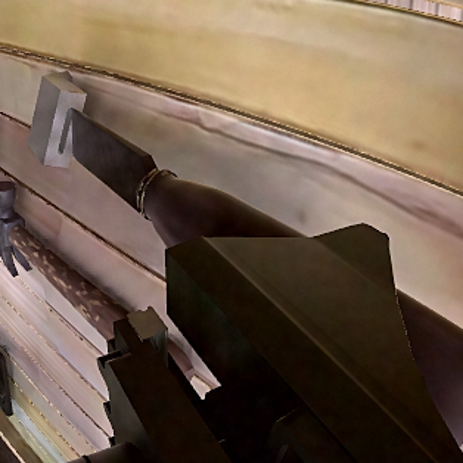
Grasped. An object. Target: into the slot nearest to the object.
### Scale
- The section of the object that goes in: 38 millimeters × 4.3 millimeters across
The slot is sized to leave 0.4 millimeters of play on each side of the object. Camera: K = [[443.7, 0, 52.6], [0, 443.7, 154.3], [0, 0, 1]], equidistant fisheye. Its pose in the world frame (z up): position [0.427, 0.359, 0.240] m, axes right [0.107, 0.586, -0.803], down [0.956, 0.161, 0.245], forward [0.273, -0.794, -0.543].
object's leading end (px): (72, 132)
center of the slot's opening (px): (65, 131)
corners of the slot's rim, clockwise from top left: (68, 107), (74, 108), (62, 154), (56, 154)
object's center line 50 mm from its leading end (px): (101, 152)
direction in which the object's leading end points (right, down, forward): [-0.33, -0.31, 0.89]
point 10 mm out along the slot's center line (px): (69, 135)
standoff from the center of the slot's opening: 15.8 mm
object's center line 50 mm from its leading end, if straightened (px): (98, 158)
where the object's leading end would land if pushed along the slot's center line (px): (65, 125)
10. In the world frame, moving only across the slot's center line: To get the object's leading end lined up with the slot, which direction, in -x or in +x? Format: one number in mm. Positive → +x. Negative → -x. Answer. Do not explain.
5.1
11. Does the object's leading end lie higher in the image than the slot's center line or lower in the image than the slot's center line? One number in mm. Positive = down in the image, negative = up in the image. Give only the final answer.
-5.2
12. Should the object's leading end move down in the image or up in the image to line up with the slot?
down
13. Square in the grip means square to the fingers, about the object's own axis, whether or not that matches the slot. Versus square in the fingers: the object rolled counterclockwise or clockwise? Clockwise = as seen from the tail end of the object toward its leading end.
clockwise
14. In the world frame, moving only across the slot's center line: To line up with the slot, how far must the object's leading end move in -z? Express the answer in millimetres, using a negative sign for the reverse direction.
-0.1
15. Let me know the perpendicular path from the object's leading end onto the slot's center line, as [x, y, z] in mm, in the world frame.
[5.1, -0.9, 0.1]
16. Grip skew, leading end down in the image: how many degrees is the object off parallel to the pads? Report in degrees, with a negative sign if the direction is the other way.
1
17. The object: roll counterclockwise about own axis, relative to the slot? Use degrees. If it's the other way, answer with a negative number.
15
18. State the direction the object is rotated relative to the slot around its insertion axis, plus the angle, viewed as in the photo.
counterclockwise, 15°
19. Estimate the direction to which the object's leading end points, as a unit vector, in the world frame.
[-0.09, -0.95, -0.30]
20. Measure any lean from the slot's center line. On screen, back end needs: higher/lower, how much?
Lower, 4°
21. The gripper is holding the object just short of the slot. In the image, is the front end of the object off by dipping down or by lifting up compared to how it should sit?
down
